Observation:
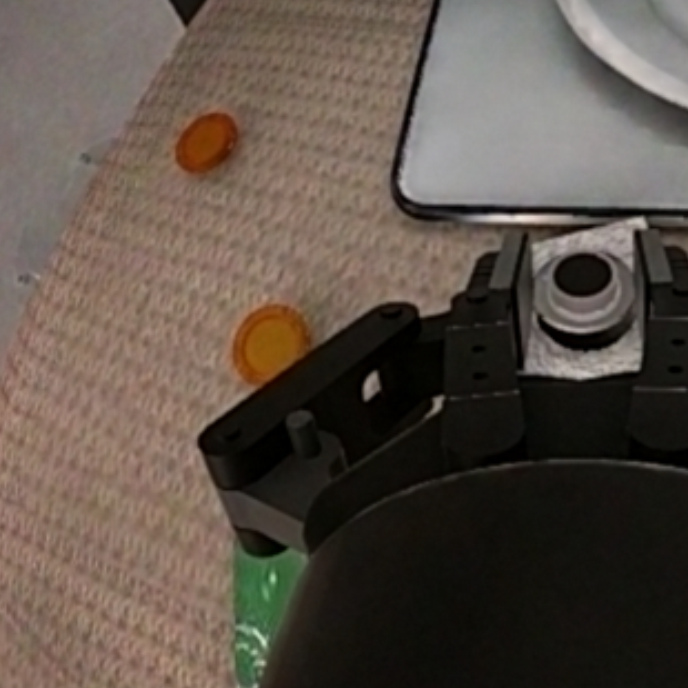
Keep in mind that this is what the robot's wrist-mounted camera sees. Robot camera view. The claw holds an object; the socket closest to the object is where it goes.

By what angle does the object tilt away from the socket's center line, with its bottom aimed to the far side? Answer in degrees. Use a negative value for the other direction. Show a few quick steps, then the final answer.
Bottom at (584, 299)
10 mm back along its center line: (582, 276)
If it were straight, that would be at (583, 285)
The difference has a component of 9.9 px to the far side
At about 3.34 px/mm, that's 9.9 / 3.34 = 3.0 mm
Its top leans asin(3.0 / 10) = 17° that way, so its bottom points to the near side
So: -17
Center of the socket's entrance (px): (586, 301)
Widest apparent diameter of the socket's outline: 105 px
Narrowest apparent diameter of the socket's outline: 96 px
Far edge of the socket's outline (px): (581, 254)
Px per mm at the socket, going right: 3.5
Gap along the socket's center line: 3.0 mm
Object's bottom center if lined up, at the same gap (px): (585, 297)
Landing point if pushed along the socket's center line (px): (585, 303)
